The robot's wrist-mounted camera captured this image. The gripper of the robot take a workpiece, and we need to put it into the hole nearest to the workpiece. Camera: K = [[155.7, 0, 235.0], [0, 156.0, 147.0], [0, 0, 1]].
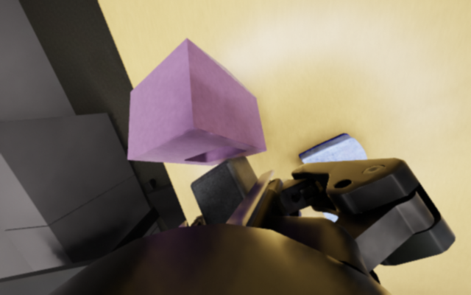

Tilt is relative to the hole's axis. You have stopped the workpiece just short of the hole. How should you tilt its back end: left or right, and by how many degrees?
Left, 19°
